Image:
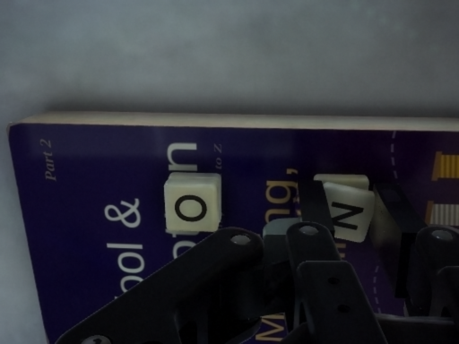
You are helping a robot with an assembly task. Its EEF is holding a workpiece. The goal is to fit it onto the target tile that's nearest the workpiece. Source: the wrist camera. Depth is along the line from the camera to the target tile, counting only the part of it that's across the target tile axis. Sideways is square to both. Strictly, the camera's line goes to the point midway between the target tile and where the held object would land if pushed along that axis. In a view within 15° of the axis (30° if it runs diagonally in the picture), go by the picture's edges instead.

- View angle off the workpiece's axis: 28 degrees
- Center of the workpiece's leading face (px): (343, 210)
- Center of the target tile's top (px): (340, 203)

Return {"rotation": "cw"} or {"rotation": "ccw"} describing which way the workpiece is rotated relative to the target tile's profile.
{"rotation": "cw"}

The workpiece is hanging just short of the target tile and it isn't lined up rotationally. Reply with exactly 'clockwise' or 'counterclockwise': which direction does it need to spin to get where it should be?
counterclockwise

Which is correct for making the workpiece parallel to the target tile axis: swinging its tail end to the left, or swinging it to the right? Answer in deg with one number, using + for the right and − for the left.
1

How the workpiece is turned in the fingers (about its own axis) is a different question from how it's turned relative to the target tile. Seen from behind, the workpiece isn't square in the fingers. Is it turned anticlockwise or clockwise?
clockwise

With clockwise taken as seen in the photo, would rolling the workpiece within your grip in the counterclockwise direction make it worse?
No

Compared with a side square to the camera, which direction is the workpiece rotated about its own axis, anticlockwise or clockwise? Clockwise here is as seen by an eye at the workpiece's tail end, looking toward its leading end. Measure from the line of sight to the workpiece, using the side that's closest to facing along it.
Clockwise
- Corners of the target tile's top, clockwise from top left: (314, 177), (370, 178), (365, 227), (311, 226)
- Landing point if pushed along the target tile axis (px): (342, 208)
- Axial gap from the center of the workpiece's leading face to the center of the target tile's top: 1.0 mm

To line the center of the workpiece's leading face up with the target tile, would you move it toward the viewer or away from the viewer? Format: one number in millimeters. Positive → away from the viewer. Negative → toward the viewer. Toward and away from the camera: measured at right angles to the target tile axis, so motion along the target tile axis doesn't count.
-2.4

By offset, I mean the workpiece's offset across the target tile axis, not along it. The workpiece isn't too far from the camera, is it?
Yes, it is.
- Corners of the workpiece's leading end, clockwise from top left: (323, 180), (377, 191), (361, 238), (310, 227)
